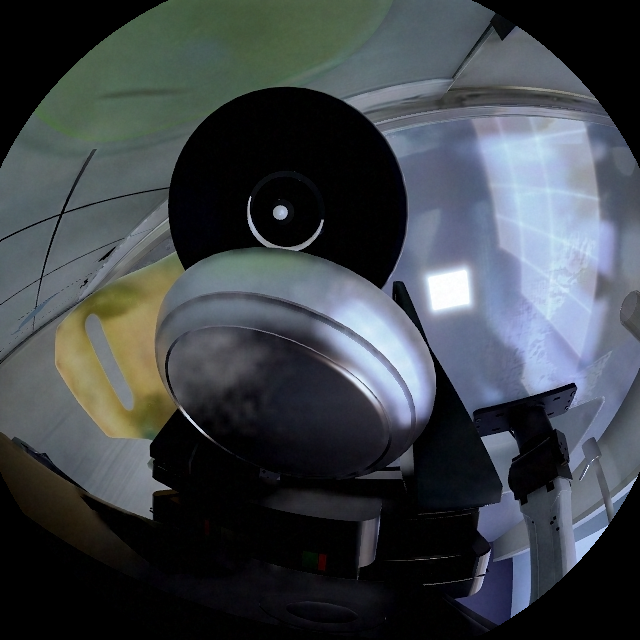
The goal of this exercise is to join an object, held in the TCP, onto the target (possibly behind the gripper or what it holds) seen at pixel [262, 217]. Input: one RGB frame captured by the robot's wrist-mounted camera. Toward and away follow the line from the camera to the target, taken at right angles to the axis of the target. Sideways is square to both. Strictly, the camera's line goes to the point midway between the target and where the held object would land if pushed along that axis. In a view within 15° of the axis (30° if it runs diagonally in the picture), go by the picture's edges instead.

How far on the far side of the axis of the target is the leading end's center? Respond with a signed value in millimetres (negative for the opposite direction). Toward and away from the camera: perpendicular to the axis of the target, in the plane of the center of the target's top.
19.3
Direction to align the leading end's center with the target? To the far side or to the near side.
Near side
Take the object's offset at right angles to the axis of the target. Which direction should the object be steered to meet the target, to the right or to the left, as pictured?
It should be steered to the left.
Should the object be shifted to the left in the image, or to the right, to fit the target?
It should be shifted to the left.
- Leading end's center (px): x=280, y=394
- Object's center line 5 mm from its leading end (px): x=273, y=412
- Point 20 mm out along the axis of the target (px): x=206, y=238
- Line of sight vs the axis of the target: 27.5°
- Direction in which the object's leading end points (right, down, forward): [0.20, -0.51, 0.84]
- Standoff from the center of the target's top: 17.6 mm
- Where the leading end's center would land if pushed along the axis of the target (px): x=304, y=346
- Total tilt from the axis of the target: 1.9°
